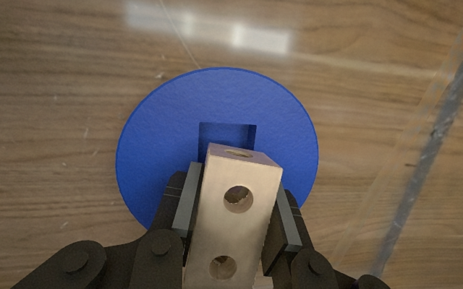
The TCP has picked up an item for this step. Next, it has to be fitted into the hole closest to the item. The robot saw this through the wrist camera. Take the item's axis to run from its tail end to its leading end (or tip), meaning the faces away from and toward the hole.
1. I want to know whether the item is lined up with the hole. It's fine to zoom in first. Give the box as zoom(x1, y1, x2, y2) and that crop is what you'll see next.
zoom(100, 49, 340, 289)
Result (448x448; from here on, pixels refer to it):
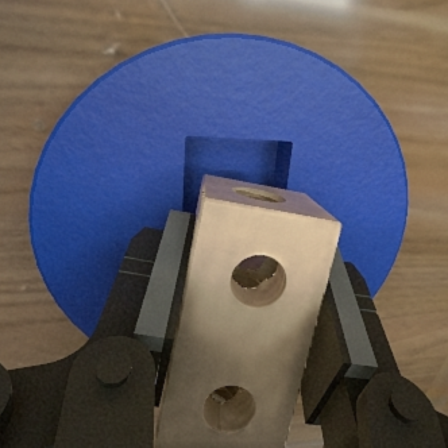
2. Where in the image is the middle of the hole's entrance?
(232, 234)
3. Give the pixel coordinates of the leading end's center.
(233, 284)
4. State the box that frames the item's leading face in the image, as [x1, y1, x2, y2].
[164, 173, 306, 384]
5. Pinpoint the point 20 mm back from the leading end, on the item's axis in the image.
(239, 322)
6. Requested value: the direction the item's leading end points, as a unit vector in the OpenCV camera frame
[-0.10, -0.17, 0.98]
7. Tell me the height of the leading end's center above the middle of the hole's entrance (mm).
16.3 mm
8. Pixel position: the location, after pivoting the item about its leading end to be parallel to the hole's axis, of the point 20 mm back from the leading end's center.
(243, 334)
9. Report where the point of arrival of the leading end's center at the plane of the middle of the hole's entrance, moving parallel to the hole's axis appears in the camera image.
(227, 255)
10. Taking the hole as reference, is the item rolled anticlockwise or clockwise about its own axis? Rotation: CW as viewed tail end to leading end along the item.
Clockwise
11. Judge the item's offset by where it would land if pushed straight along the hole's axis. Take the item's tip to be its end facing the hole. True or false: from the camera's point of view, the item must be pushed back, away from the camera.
False
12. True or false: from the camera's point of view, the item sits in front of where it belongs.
False
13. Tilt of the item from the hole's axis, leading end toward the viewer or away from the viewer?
Away
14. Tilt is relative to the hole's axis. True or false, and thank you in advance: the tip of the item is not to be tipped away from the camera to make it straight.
True
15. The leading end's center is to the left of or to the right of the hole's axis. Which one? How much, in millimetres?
Left, 2.8 mm
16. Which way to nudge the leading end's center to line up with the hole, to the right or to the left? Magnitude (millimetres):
Right, 2.8 mm
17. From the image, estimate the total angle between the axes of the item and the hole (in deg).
10°
